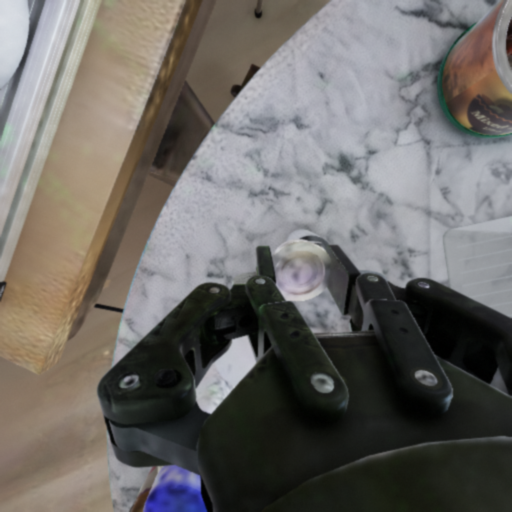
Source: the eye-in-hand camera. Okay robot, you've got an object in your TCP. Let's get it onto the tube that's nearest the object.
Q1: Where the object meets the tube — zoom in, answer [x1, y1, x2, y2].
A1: [220, 170, 360, 310]
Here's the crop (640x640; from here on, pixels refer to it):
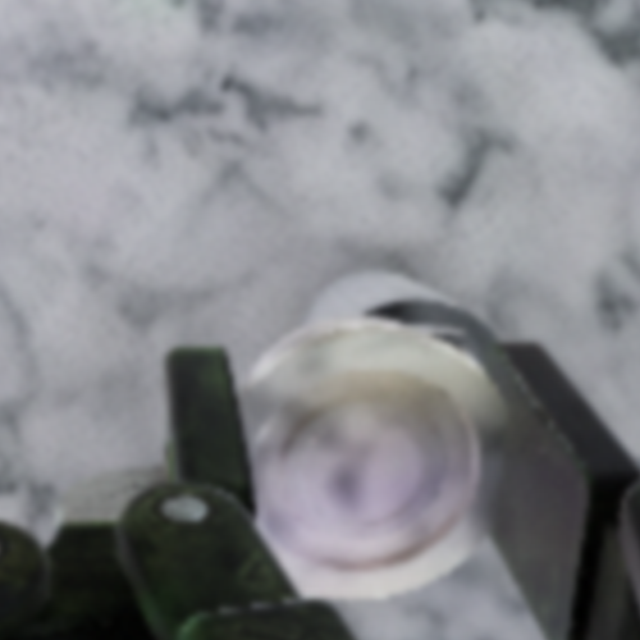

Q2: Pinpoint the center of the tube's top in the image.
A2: (425, 417)

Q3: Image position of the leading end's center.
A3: (348, 421)

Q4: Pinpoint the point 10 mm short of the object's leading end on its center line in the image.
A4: (360, 461)

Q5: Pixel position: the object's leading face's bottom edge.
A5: (341, 521)

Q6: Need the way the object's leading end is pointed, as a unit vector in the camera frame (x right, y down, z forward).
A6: [-0.02, -0.45, 0.89]

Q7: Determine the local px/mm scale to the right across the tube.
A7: 7.9

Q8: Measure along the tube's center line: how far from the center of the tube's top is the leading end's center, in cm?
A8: Can't tell exactly from nearly end-on: roughly 0 to 1.3 cm. A side view would settle it.

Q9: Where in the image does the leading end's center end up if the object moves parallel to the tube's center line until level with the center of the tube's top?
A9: (344, 410)

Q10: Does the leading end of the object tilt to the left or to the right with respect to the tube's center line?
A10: Left

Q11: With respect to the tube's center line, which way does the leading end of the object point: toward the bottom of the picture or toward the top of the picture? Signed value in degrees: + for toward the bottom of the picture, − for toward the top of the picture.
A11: -19

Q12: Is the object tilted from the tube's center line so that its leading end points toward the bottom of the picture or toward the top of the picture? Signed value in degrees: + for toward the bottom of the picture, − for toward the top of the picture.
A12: -19

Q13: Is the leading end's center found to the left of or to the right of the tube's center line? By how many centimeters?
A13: Left, 1.0 cm

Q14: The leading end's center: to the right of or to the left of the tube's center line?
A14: Left
